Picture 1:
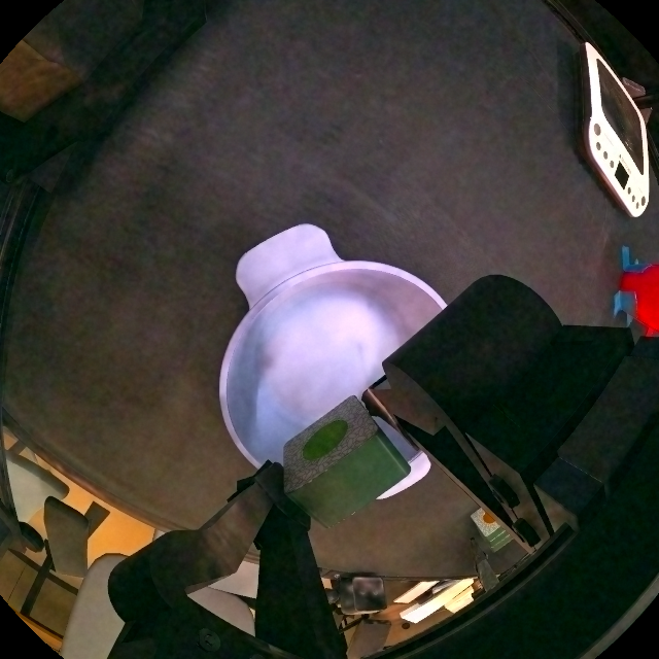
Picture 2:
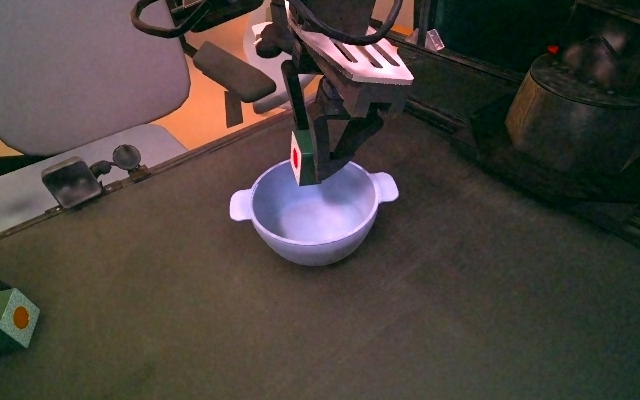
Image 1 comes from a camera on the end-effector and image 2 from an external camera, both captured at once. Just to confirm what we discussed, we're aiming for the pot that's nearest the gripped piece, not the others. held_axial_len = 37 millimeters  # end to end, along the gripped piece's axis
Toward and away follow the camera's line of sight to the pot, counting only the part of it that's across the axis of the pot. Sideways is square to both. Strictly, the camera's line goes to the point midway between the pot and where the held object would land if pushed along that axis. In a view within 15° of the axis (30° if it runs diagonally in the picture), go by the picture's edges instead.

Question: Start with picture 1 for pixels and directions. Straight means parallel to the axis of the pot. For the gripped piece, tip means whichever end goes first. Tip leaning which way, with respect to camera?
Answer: Away from the camera.

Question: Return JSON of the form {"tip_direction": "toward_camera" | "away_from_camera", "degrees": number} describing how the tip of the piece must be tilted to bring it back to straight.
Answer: {"tip_direction": "toward_camera", "degrees": 9}

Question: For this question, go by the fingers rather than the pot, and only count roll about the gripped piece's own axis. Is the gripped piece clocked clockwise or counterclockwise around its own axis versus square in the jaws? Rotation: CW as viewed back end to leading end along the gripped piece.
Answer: clockwise

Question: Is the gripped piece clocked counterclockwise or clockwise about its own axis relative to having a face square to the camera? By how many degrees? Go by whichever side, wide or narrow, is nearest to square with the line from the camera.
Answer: 19 deg counterclockwise

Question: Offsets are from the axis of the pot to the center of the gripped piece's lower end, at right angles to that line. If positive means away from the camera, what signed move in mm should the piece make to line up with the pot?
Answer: -6 mm

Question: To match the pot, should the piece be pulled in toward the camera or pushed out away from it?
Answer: Pulled in

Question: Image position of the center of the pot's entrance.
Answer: (354, 398)

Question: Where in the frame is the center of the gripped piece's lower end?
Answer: (332, 436)

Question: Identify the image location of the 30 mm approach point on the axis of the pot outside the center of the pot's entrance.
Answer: (375, 434)

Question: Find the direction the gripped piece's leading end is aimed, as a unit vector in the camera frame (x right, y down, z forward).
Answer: [-0.14, -0.09, 0.99]

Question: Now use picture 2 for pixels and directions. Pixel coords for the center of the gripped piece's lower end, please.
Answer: (305, 173)

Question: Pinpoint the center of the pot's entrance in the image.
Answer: (312, 194)

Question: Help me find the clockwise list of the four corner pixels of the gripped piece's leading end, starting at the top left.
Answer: (290, 162), (311, 160), (321, 185), (298, 187)

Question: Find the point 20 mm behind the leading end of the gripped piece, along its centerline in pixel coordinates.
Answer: (307, 156)

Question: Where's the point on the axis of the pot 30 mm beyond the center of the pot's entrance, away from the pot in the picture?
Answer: (310, 168)

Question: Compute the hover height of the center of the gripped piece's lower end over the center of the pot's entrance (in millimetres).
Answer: 13

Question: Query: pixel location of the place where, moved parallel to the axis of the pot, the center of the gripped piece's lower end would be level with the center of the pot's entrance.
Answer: (306, 183)

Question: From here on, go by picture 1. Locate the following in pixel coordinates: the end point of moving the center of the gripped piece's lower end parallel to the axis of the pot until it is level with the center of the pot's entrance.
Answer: (327, 421)
